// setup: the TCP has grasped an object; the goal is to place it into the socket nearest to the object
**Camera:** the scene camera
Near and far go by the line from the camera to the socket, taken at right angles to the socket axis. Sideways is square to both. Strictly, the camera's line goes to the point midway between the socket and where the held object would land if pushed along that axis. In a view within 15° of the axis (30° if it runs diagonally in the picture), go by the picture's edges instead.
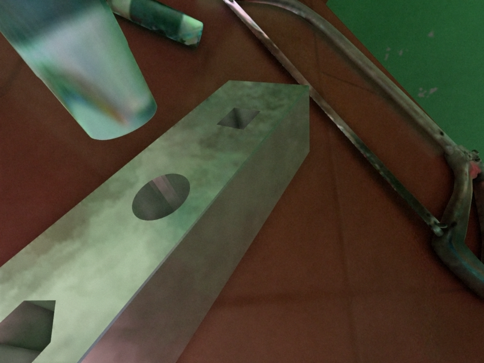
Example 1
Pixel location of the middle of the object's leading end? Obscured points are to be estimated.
(125, 120)
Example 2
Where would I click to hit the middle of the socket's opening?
(161, 195)
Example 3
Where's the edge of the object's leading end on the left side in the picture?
(91, 137)
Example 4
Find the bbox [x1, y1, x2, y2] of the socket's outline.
[131, 173, 189, 220]
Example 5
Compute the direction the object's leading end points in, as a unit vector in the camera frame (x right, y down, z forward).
[0.23, 0.70, 0.67]
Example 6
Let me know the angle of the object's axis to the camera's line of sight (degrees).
71.3
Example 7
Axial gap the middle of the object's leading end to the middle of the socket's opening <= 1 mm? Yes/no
No
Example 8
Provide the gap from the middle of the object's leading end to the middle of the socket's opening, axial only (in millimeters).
28.8
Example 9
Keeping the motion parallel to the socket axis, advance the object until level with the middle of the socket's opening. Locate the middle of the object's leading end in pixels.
(168, 187)
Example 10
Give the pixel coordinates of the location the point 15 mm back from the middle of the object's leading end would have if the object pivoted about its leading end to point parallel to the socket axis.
(89, 66)
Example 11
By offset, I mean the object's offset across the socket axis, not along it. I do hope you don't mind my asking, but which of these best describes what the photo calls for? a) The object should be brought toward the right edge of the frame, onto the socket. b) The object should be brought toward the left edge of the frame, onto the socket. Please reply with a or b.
b
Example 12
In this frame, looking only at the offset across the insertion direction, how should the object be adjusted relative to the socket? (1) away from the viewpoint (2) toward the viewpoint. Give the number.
2
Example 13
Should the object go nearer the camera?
Yes
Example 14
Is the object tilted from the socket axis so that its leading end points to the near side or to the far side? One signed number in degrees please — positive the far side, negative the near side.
-2.7
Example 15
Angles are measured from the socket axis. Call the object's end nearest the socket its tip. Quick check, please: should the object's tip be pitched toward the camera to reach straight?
No
